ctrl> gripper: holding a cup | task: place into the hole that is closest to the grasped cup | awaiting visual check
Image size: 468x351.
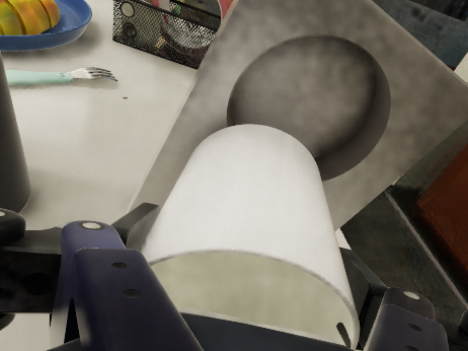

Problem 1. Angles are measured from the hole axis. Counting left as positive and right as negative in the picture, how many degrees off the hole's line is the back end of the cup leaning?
3°

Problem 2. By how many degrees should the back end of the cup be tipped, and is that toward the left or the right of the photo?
3°, toward the right.

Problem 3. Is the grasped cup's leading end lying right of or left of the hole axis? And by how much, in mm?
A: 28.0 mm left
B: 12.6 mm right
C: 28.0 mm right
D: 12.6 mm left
A

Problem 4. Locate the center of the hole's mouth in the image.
(307, 121)

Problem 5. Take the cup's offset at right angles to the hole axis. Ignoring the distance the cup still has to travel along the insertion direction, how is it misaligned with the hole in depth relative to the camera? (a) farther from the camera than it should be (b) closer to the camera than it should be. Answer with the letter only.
a

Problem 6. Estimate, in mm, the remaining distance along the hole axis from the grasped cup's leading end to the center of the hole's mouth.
6.3 mm

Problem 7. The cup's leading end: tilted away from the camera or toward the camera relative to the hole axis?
Away

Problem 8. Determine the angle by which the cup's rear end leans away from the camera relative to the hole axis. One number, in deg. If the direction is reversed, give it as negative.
-6

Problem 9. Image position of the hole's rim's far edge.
(309, 184)

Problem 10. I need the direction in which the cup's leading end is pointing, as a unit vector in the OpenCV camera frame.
[0.07, -0.60, 0.79]

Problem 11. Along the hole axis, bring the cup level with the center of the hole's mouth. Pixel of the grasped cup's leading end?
(252, 178)

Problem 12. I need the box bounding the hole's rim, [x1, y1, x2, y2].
[226, 34, 390, 184]
